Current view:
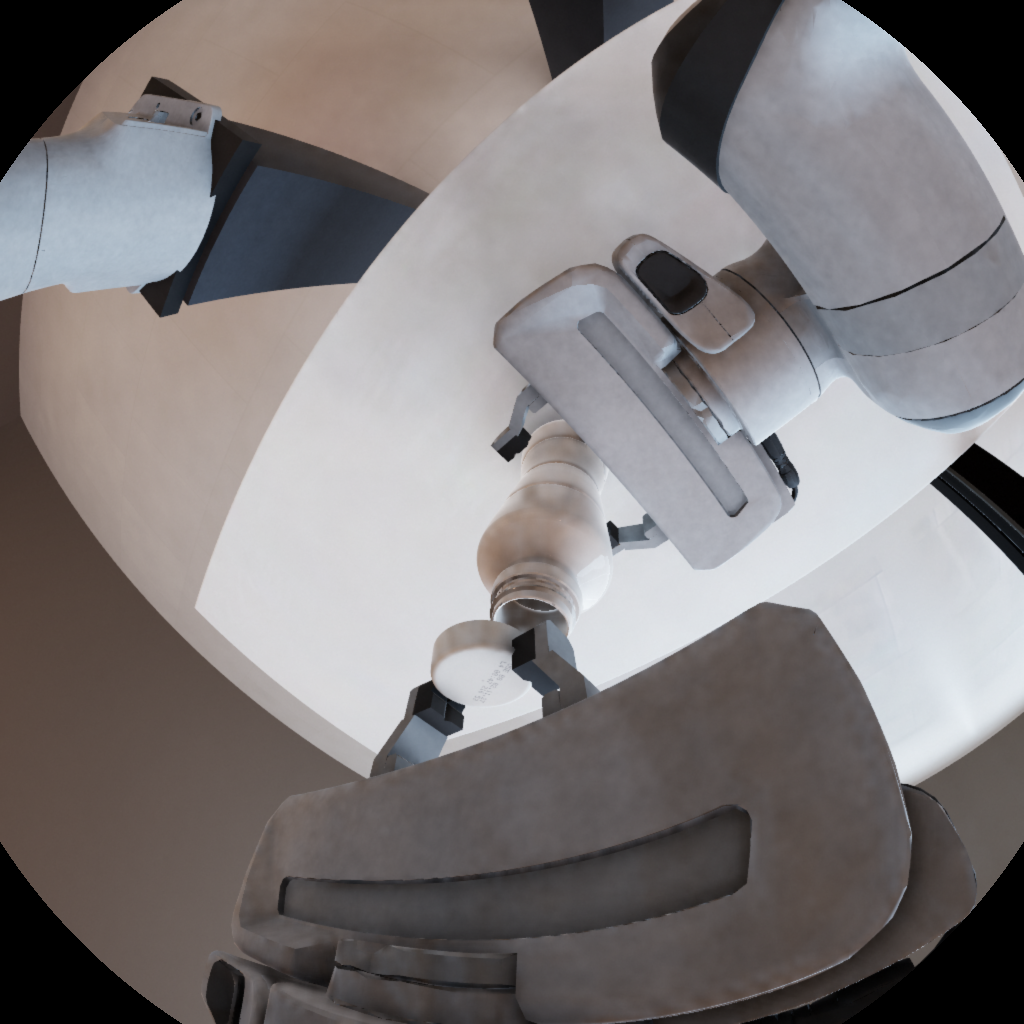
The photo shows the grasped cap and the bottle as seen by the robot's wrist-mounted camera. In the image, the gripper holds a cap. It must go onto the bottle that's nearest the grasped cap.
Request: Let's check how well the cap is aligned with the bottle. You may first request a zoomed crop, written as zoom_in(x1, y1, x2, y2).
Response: zoom_in(380, 490, 610, 720)
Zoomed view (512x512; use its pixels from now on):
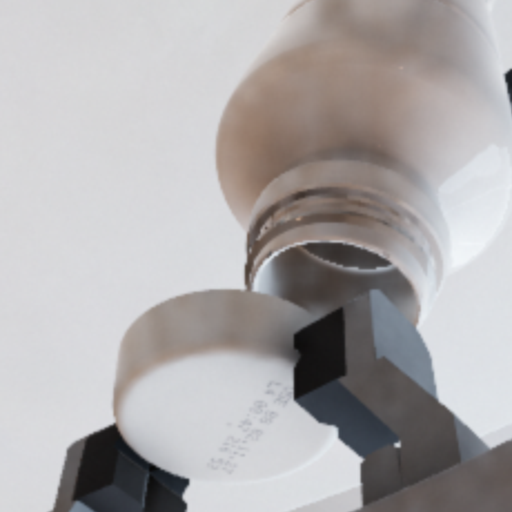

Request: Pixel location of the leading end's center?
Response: (229, 366)

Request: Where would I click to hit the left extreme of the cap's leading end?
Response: (118, 351)

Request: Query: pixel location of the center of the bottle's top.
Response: (335, 303)

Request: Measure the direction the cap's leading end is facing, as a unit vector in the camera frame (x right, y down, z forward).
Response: [-0.03, -0.48, 0.88]

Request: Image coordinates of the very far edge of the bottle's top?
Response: (318, 358)

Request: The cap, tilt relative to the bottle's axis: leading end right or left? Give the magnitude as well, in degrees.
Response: 12.1 degrees left

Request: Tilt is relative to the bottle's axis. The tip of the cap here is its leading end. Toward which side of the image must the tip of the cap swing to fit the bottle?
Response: Right

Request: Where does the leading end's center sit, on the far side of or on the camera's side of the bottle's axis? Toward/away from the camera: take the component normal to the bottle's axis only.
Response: far side

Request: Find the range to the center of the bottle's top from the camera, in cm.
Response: 17.4 cm

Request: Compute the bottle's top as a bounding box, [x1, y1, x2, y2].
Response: [247, 235, 426, 362]

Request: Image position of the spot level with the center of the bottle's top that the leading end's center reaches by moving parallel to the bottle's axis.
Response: (252, 295)

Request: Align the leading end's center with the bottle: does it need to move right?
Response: yes

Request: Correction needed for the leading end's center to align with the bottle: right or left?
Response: right

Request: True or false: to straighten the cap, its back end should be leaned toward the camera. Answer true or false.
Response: false

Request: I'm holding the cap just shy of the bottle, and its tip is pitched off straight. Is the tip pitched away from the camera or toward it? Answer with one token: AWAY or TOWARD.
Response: AWAY
